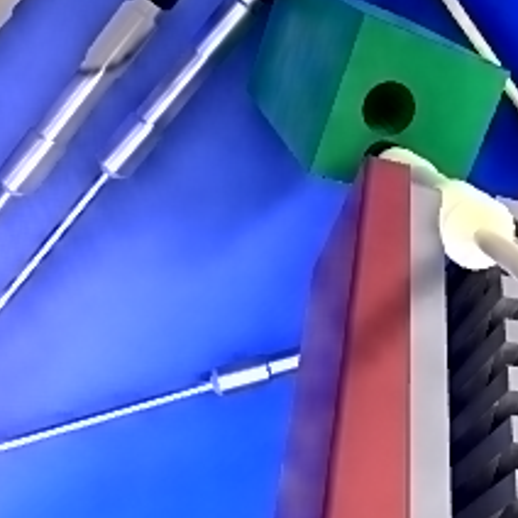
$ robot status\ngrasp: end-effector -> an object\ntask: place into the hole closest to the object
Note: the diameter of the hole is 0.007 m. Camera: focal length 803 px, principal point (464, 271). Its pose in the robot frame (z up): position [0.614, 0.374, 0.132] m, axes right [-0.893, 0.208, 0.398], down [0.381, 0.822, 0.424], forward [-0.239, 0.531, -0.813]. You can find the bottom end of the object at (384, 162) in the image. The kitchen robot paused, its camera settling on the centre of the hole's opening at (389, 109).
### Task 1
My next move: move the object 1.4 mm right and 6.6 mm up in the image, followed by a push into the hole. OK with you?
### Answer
Not yet. Swing the object's tail end 6.9° right and 11.2° down in the image, pivoting on its leading end. Then make that move, and push it straight in.

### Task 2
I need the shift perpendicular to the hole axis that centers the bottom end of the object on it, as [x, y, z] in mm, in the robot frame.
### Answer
[-2.8, -6.1, 0.0]

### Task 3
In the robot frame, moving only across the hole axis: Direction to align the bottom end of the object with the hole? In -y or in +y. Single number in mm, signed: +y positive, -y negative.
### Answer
-6.1

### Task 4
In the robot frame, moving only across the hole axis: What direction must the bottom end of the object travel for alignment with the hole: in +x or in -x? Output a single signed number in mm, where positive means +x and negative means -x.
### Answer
-2.8

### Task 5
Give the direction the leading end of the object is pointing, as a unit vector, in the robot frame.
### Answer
[-0.07, 0.22, -0.97]
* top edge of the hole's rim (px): (387, 81)
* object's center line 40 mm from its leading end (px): (473, 229)
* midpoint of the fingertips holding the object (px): (431, 246)
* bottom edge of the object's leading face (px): (386, 185)
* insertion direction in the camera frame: [-0.40, -0.42, 0.81]
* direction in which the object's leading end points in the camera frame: [-0.28, -0.26, 0.92]
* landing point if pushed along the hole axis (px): (381, 159)
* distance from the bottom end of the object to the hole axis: 6.7 mm
